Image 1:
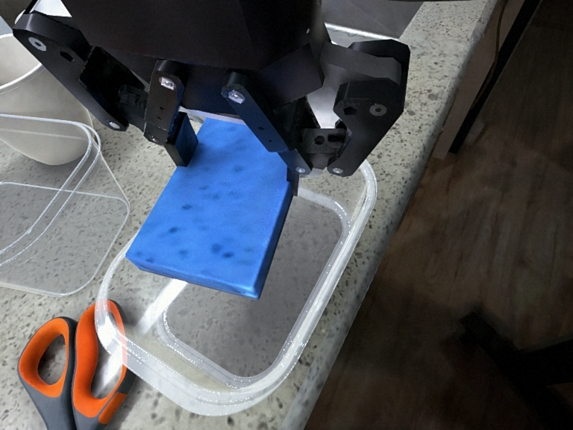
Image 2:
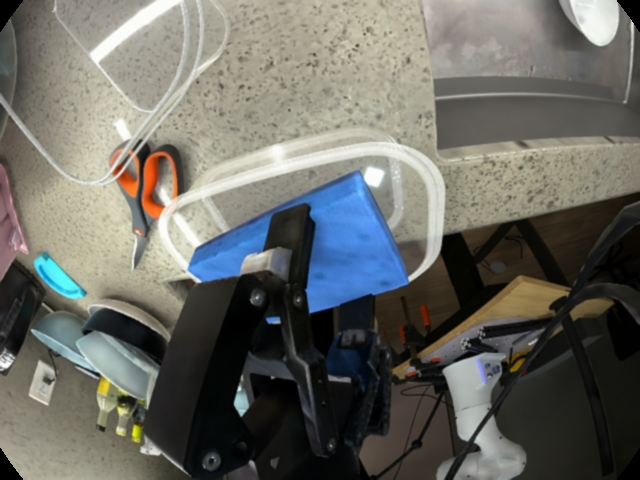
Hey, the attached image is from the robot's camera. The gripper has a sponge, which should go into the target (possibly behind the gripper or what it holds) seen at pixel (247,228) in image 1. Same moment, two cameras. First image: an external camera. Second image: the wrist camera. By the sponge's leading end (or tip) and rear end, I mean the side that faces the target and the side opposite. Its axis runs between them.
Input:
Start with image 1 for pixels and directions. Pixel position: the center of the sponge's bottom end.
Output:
[232, 204]

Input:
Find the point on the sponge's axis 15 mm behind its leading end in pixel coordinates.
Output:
[227, 190]

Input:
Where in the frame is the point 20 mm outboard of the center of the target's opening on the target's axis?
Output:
[242, 210]

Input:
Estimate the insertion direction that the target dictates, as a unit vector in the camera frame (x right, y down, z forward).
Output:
[0.06, 0.55, 0.83]

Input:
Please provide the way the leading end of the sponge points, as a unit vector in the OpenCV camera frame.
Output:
[0.06, 0.54, 0.84]

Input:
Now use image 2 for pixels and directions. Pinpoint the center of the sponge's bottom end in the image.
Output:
[298, 253]

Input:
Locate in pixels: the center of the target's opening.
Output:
[297, 253]

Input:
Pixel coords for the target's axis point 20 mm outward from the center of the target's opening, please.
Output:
[296, 277]

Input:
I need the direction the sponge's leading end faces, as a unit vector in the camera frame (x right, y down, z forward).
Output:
[0.00, -0.71, 0.70]

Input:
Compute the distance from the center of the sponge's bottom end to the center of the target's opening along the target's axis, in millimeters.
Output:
11.7

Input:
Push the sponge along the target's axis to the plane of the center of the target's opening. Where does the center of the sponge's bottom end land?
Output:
[299, 239]

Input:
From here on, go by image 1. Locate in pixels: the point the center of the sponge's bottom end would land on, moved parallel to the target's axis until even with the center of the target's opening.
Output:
[236, 214]

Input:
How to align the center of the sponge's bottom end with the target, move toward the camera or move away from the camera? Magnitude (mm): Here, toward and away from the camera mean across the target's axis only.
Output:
12.9 mm toward

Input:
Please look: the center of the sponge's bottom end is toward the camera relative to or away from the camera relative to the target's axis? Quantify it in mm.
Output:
12.9 mm away

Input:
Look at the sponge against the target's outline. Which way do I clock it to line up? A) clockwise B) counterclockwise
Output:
A

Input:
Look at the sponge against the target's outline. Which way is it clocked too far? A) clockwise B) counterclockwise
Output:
B
